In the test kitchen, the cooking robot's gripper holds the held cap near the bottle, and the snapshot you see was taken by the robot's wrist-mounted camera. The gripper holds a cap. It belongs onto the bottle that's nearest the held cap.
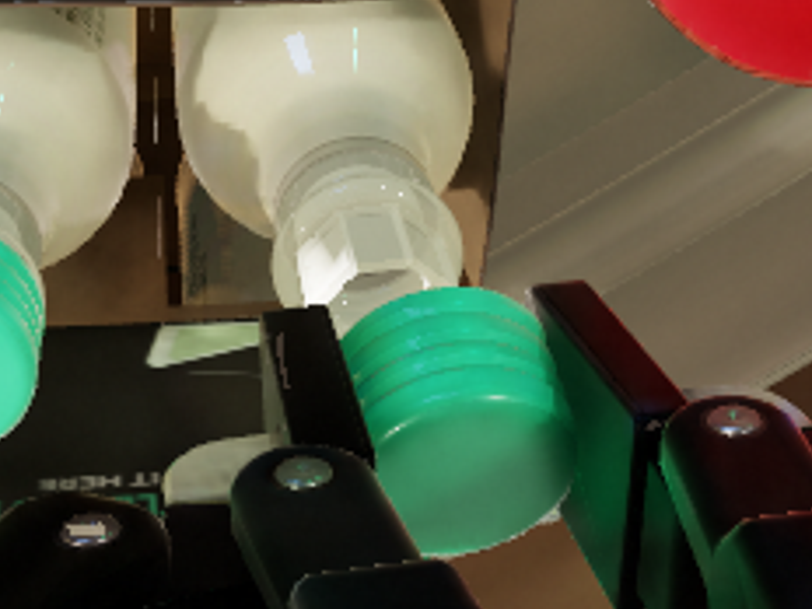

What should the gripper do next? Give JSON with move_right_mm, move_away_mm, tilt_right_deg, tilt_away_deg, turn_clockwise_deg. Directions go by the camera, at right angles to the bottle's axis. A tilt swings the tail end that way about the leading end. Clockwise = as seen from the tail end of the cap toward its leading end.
{"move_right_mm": -4.3, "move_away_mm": 4.5, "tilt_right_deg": 1, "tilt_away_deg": -11, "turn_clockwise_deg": 0}
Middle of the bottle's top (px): [385, 327]
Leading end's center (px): [435, 368]
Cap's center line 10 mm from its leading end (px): [451, 433]
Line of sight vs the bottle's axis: 33°
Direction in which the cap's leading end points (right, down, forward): [-0.04, -0.53, 0.85]
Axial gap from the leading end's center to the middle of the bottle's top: 17.7 mm
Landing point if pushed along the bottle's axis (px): [410, 288]
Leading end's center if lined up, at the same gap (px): [407, 410]
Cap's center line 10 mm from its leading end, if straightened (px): [450, 420]
